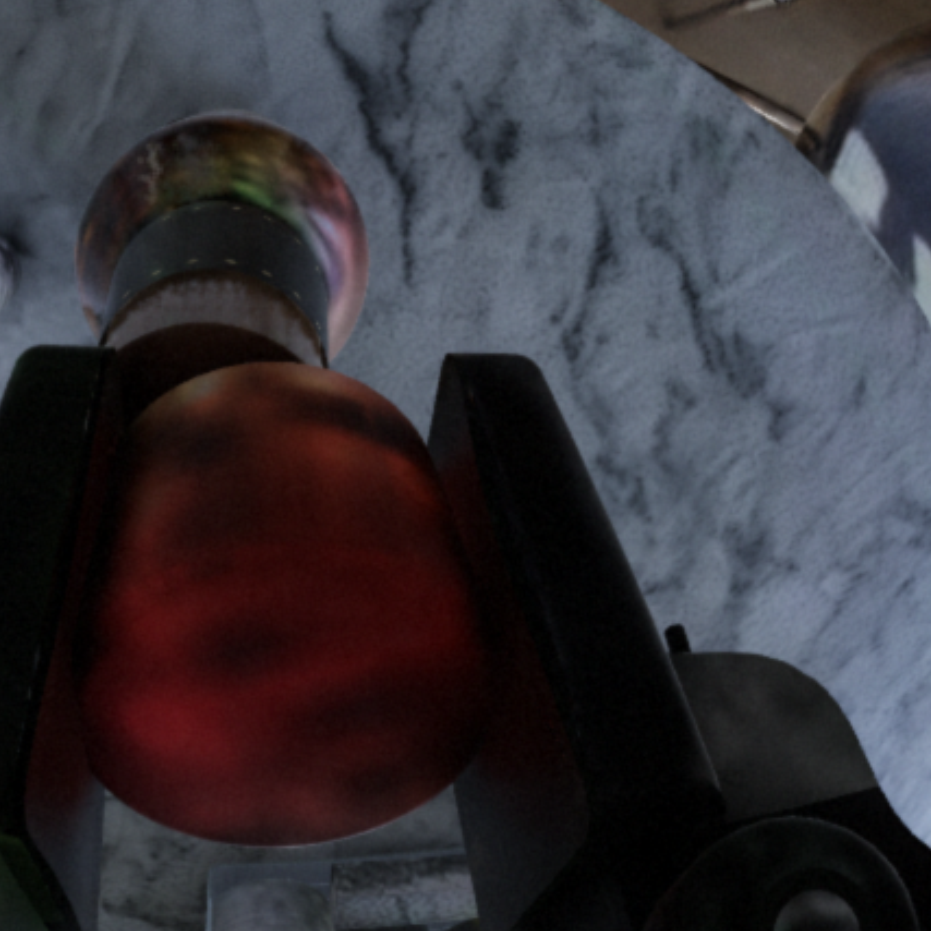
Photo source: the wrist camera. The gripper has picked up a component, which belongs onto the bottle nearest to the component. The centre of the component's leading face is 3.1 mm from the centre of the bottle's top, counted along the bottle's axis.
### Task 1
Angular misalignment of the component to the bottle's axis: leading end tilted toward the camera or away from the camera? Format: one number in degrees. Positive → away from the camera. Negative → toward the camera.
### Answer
-6
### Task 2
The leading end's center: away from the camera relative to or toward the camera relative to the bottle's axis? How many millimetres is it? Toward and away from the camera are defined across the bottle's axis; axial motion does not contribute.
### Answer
away, 3.7 mm
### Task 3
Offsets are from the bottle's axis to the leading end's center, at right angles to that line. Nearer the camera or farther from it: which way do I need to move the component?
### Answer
Nearer the camera.
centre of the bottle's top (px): (204, 457)
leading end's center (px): (269, 518)
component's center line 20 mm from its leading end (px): (287, 714)
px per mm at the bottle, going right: 13.1
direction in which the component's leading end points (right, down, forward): [-0.08, -0.38, 0.92]
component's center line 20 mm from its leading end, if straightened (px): (284, 687)
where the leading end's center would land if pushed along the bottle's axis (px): (268, 500)
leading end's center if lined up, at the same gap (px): (203, 474)
